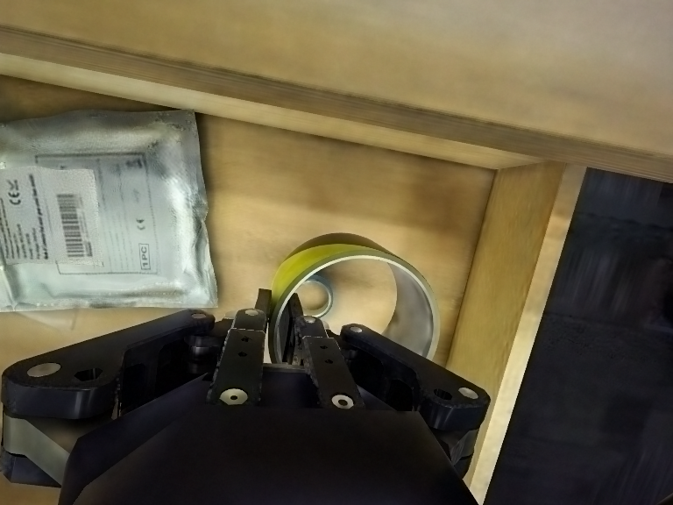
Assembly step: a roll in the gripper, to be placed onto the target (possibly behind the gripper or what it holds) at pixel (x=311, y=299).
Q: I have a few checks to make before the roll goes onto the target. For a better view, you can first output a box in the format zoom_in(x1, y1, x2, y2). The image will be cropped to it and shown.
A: zoom_in(220, 180, 430, 390)
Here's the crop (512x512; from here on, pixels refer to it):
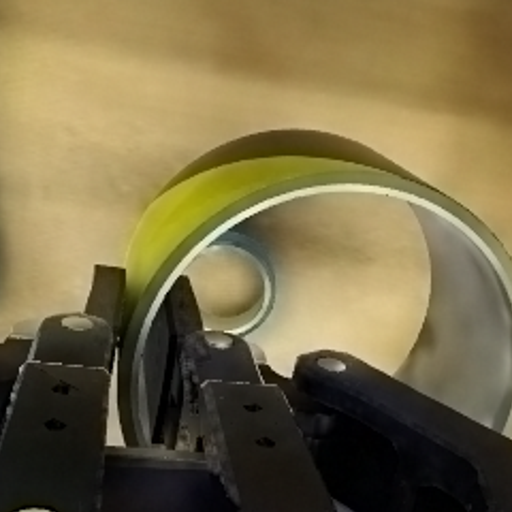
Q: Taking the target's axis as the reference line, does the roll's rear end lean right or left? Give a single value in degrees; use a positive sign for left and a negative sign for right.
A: -9.9
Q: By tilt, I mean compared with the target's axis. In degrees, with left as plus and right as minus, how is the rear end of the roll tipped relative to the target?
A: -9.9°
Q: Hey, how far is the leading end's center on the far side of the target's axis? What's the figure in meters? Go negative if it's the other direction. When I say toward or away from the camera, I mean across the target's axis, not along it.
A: -0.0188
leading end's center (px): (288, 291)
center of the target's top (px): (222, 291)
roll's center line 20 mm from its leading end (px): (304, 320)
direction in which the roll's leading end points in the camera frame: [-0.18, -0.20, 0.96]
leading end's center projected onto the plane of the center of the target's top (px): (286, 241)
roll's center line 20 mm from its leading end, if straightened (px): (289, 319)
